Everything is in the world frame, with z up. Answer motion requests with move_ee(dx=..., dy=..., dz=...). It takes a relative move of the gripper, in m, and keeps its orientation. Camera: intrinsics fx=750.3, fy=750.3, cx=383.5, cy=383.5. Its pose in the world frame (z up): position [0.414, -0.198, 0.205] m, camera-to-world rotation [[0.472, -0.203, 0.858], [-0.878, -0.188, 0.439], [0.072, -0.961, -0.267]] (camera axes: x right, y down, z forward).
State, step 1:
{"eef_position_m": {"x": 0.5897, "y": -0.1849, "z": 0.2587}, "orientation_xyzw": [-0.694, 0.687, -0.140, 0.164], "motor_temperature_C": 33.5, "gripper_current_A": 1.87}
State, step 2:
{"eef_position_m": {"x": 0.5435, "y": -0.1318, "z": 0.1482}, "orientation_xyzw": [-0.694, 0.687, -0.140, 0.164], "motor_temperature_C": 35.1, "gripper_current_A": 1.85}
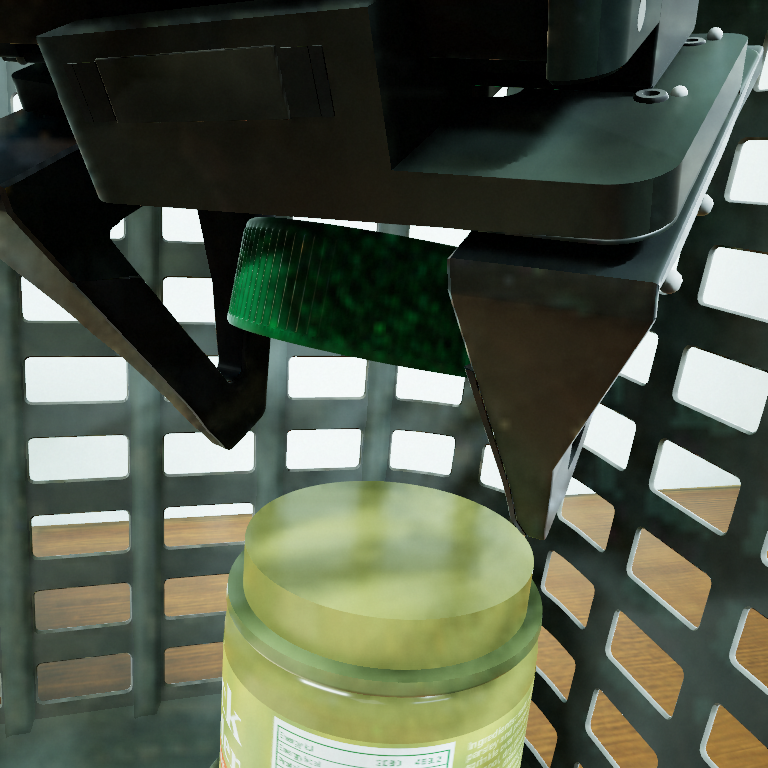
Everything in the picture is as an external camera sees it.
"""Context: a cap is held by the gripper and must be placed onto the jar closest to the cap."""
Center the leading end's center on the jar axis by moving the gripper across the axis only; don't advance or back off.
move_ee(dx=-0.0034, dy=-0.0037, dz=0.0000)
